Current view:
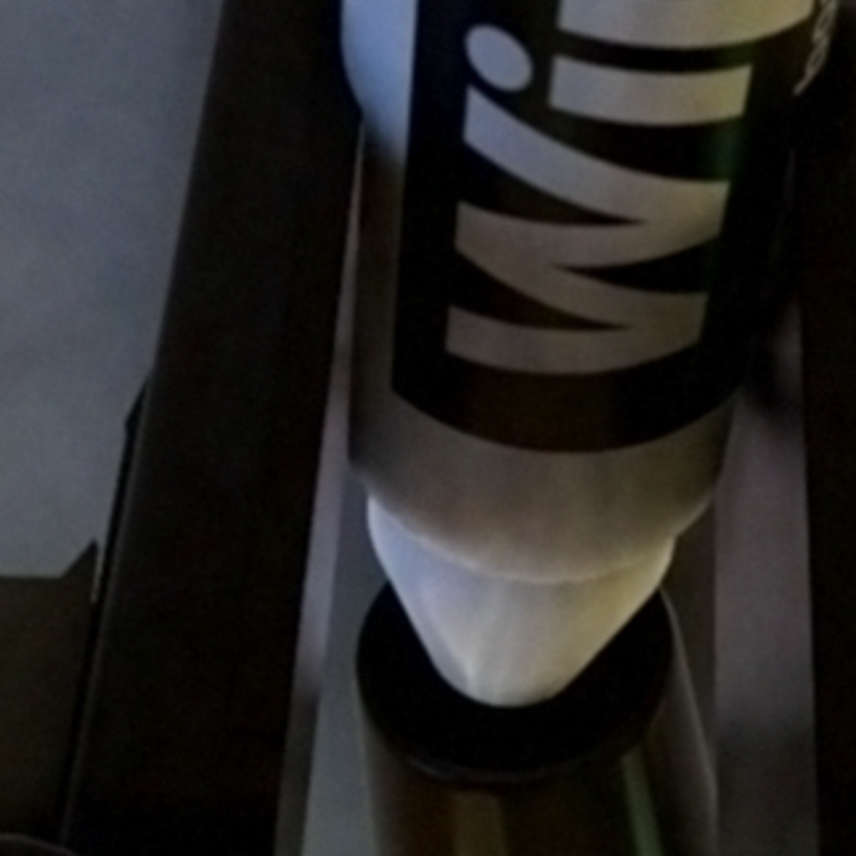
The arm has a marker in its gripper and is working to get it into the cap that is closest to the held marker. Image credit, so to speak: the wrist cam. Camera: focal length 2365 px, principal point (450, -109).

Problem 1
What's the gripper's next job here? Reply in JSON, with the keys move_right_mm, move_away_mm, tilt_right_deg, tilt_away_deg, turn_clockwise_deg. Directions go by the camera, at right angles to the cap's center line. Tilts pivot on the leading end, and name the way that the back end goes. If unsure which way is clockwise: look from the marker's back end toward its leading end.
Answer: {"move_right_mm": 0.3, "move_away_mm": 0.7, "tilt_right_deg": -10, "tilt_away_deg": 7, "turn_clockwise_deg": 0}
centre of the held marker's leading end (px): (506, 633)
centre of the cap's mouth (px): (513, 644)
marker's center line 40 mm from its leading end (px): (582, 41)
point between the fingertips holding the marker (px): (563, 127)
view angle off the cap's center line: 39°
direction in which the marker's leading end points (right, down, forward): [-0.06, 0.77, 0.63]
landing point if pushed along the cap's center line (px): (510, 656)
